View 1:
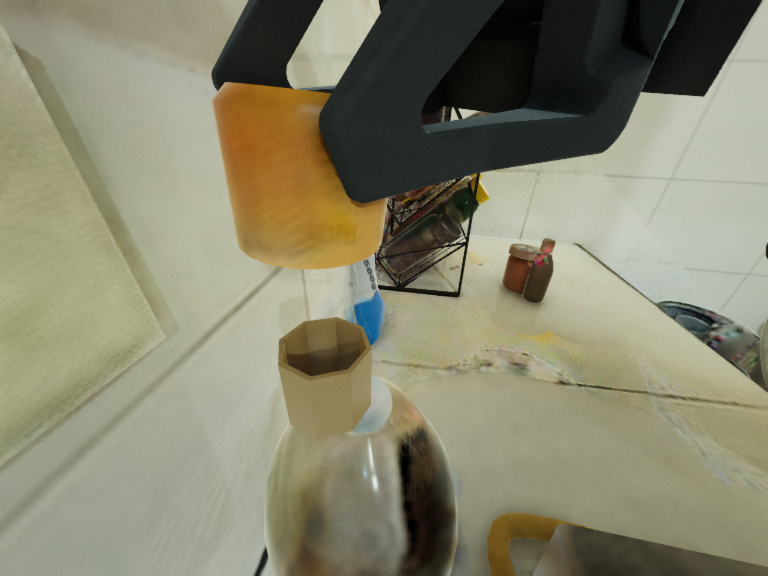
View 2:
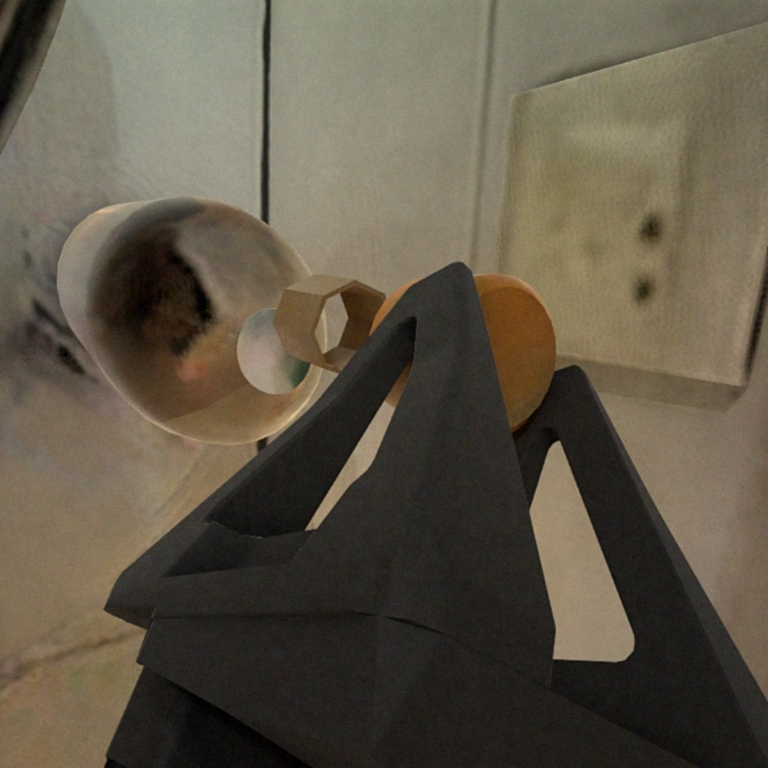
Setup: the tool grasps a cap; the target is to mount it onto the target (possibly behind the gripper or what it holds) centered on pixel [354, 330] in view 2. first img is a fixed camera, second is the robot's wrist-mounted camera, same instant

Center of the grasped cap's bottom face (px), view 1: [313, 235]
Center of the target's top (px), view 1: [324, 344]
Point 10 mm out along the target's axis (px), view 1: [322, 317]
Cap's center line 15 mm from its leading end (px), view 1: [310, 169]
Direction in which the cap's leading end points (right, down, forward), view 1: [-0.09, 0.84, 0.54]
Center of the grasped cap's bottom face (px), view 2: [428, 348]
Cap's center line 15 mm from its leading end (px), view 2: [467, 356]
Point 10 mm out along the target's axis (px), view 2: [373, 334]
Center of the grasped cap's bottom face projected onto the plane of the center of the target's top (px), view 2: [355, 329]
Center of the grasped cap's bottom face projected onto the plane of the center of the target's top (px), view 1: [323, 344]
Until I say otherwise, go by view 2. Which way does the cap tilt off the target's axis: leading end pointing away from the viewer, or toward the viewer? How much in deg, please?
Away, 4°
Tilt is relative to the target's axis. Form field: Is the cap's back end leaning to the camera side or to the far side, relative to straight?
The back end leans 4° to the camera side.
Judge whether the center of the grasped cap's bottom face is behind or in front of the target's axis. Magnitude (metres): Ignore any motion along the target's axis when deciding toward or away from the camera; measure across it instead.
Behind, 0.0003 m
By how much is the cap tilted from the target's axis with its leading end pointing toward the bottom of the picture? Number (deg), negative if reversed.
2
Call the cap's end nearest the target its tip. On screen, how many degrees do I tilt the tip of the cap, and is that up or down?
2°, up
